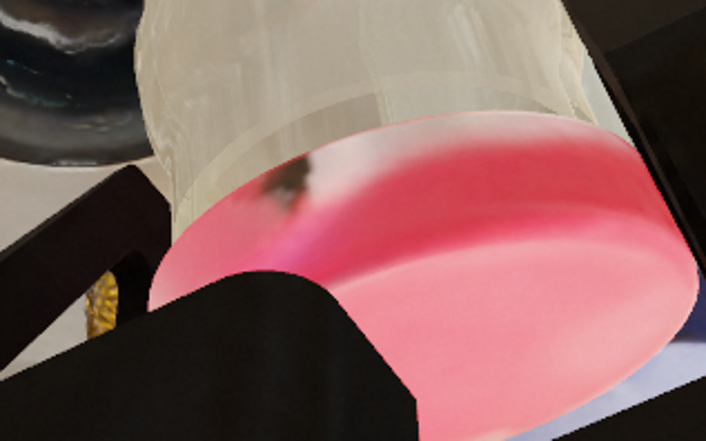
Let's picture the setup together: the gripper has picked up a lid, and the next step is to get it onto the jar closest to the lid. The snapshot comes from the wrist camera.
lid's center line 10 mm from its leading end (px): [428, 329]
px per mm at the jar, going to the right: 6.9
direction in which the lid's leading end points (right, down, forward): [-0.25, -0.71, 0.65]
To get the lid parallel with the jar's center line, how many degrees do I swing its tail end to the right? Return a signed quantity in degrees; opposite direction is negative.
-1
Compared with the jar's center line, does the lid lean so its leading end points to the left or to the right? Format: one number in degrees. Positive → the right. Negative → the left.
-1
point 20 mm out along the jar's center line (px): [429, 353]
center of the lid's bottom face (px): [413, 265]
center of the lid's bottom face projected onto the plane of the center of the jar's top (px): [405, 230]
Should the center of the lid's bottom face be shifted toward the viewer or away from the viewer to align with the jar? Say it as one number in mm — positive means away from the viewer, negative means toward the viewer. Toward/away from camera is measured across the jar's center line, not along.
0.0
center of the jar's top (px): [403, 231]
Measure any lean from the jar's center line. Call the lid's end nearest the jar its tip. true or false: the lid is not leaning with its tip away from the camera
true
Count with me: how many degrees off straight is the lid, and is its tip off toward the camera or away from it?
5 degrees, toward the camera.
